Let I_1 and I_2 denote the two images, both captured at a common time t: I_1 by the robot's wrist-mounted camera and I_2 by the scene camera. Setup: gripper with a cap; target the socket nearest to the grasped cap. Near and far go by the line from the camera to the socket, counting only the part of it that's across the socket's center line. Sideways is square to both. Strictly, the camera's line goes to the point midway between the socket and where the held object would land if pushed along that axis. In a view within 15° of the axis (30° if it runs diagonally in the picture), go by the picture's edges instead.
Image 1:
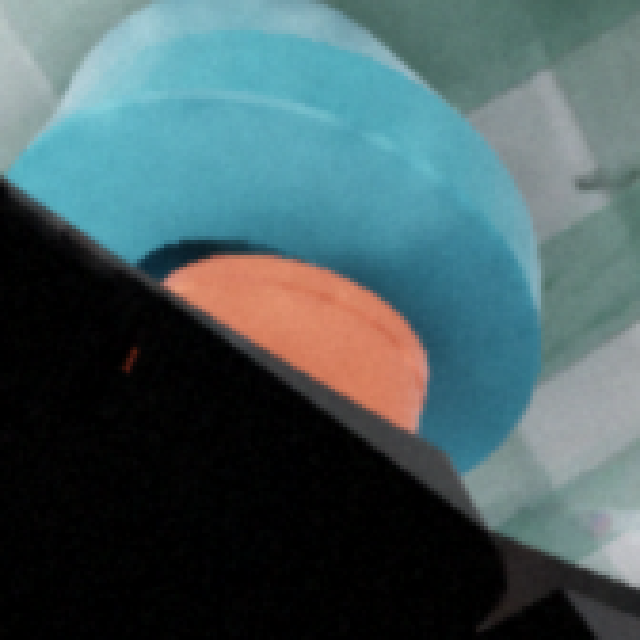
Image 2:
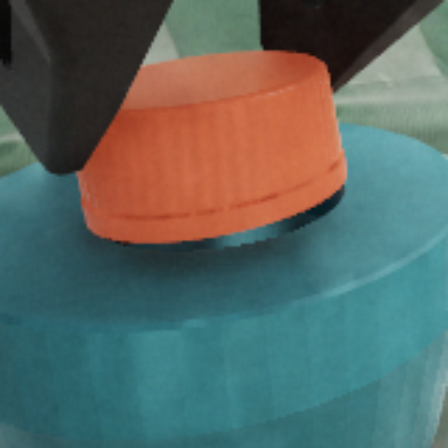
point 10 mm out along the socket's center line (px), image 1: [222, 409]
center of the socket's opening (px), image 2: [223, 196]
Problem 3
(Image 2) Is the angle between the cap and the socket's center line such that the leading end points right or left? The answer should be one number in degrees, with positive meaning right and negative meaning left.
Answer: 4.2
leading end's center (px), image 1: [283, 358]
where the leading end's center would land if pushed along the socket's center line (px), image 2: [225, 214]
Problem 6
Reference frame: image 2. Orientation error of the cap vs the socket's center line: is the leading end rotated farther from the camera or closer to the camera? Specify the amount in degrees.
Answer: 3.7 degrees closer
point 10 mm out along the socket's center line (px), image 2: [216, 132]
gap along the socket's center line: 4 mm
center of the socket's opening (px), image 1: [244, 348]
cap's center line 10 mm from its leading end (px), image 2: [209, 122]
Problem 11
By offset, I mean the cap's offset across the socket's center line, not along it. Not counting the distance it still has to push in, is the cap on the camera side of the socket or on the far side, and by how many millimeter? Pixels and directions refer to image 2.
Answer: On the camera side, 6 mm.
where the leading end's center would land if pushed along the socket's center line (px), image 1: [290, 337]
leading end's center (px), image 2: [223, 191]
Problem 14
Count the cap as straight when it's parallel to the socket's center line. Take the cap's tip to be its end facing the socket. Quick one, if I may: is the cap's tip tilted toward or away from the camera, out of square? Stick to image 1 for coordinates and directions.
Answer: Toward
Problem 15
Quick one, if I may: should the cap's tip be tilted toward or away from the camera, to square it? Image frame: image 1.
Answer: Away
